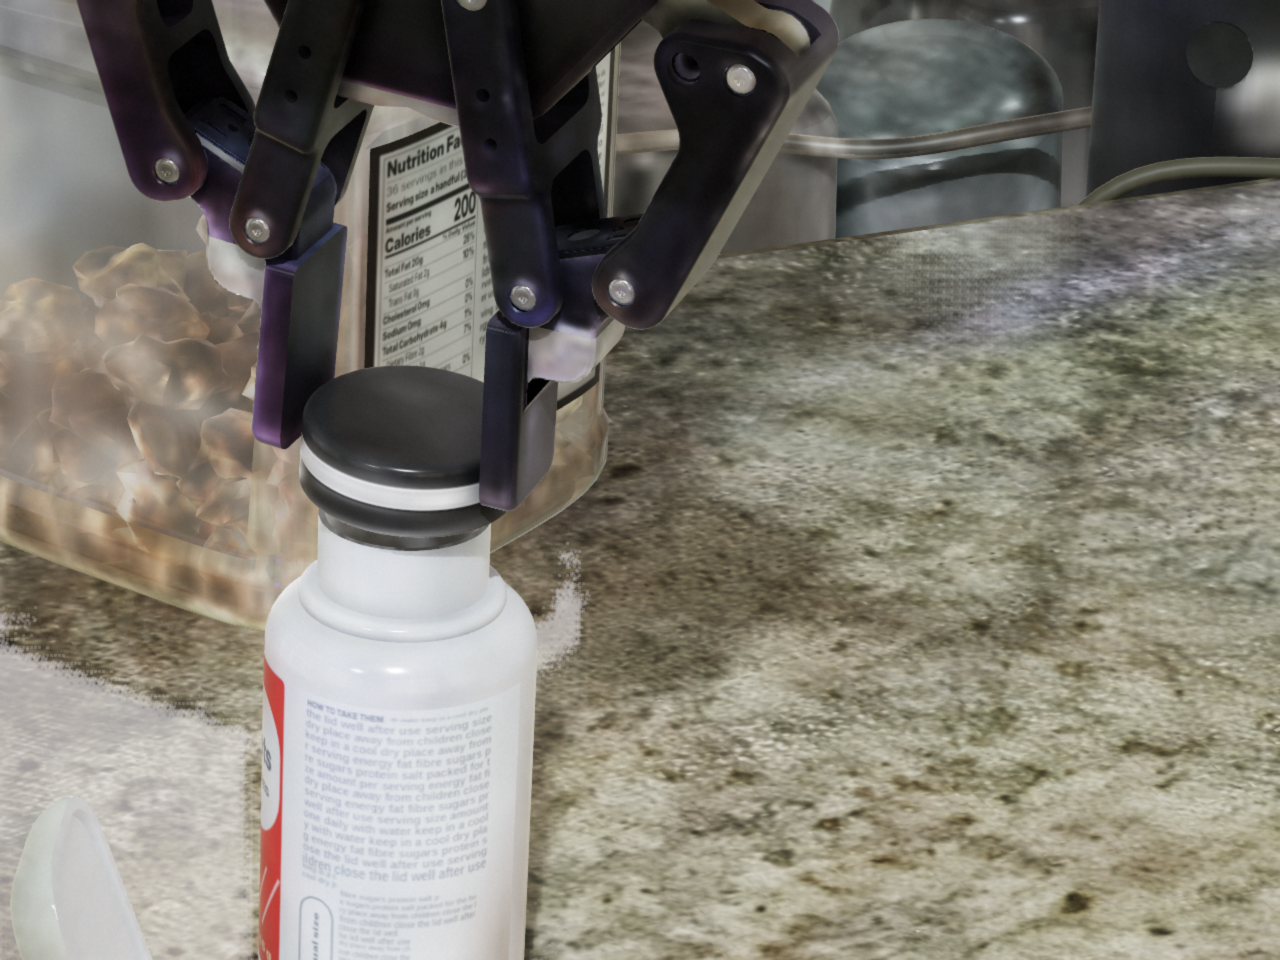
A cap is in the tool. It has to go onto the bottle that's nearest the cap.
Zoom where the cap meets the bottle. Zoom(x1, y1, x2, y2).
zoom(190, 330, 560, 700)
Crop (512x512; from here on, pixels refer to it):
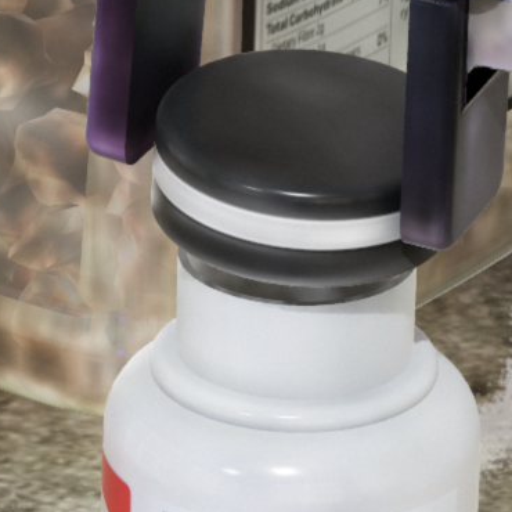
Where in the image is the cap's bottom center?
(302, 212)
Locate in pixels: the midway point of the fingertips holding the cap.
(294, 182)
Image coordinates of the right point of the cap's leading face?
(454, 222)
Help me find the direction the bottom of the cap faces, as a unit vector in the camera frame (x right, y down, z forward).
[-0.09, 0.87, 0.49]
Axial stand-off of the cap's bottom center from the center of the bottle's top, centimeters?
0.8 cm
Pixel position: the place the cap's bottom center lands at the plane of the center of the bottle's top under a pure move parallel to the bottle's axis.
(301, 268)
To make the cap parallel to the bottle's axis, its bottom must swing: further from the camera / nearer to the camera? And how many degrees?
4.7° nearer
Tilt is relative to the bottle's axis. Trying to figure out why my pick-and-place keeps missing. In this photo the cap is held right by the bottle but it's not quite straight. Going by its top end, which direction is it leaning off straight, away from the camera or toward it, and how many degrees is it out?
Toward the camera, 4.7°
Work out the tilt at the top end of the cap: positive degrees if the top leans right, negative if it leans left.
+2.3°
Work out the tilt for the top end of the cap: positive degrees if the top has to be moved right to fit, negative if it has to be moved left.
-2.3°
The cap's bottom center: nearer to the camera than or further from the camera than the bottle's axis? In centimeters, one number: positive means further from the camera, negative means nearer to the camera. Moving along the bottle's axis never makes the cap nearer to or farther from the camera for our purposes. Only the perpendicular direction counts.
-0.4
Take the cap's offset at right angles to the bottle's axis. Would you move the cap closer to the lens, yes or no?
No
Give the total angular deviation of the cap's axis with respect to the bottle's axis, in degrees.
5.3
